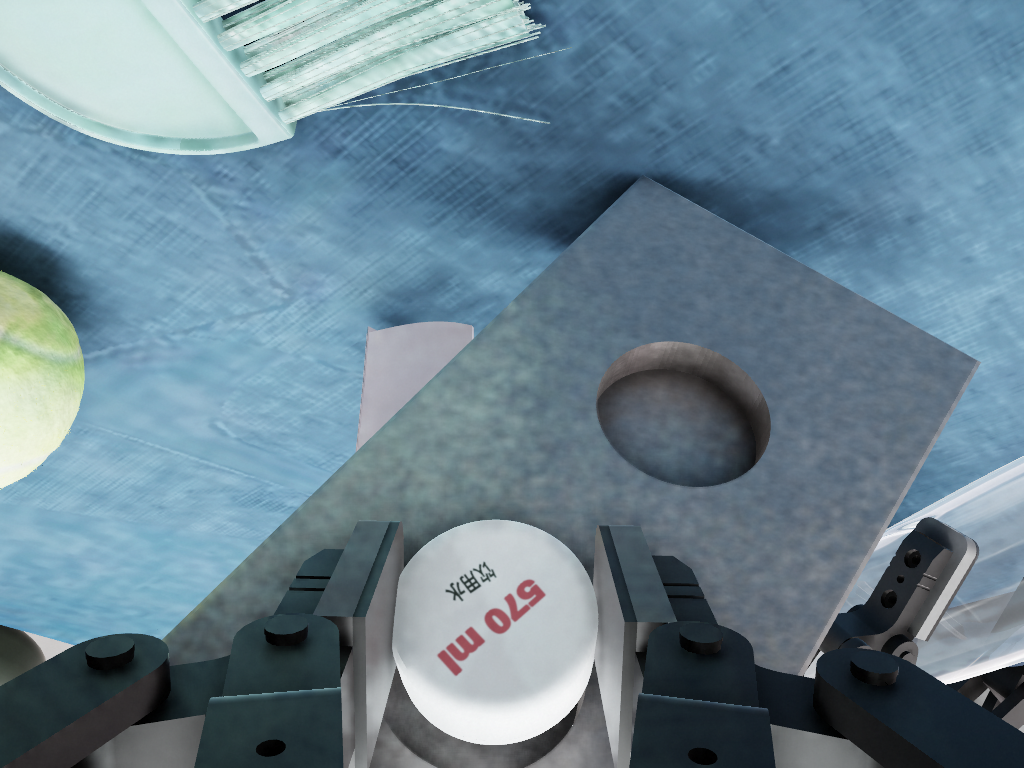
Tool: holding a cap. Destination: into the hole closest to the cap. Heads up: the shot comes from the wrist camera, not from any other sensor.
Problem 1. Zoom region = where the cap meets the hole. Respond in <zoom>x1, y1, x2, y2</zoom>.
<zoom>220, 318, 670, 768</zoom>
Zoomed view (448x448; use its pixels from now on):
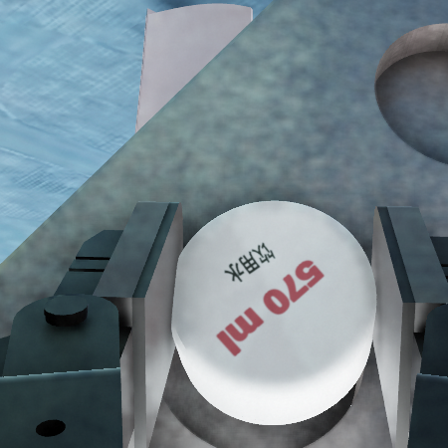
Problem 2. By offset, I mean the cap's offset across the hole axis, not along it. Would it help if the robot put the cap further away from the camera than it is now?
No
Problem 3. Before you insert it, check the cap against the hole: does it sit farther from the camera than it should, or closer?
Farther
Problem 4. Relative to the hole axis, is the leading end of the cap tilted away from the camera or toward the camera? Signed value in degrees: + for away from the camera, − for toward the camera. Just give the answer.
1
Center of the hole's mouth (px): (259, 346)
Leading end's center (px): (275, 329)
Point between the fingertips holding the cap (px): (276, 275)
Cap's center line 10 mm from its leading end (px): (272, 307)
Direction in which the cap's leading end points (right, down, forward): [0.03, 0.58, 0.81]
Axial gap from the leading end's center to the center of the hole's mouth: 5.7 mm
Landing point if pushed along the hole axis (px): (272, 341)
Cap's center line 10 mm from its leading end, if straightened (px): (280, 307)
